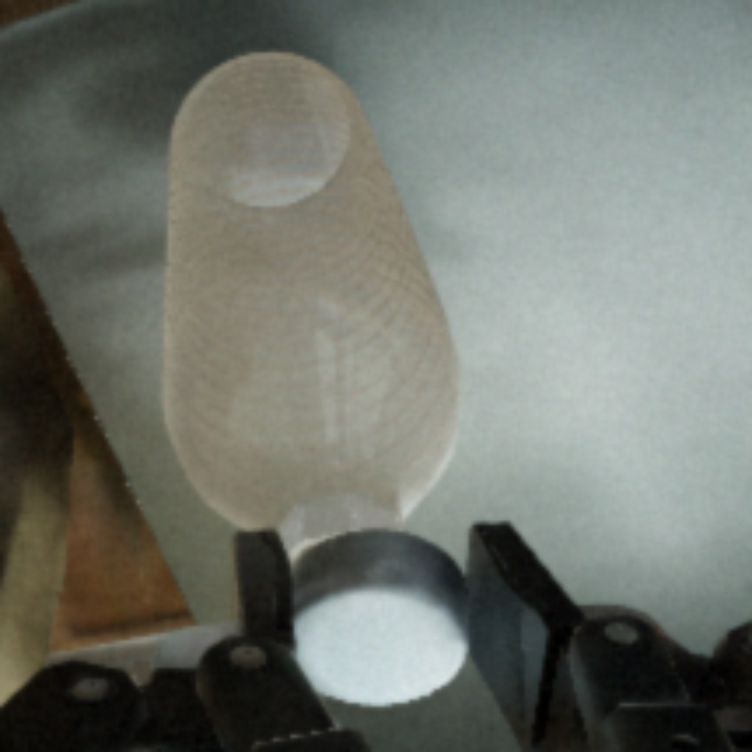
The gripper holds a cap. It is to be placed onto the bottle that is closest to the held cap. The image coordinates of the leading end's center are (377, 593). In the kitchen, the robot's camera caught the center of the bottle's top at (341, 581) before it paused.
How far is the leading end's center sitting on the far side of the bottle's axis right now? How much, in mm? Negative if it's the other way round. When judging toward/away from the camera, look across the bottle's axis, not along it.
-1
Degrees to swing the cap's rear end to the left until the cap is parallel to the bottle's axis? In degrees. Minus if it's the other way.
-11
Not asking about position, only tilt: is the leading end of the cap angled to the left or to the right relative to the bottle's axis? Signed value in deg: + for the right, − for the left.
+11
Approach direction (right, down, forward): [0.01, -0.58, 0.81]
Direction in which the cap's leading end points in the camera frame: [0.20, -0.57, 0.79]
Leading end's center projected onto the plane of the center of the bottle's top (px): (373, 572)
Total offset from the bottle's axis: 6 mm
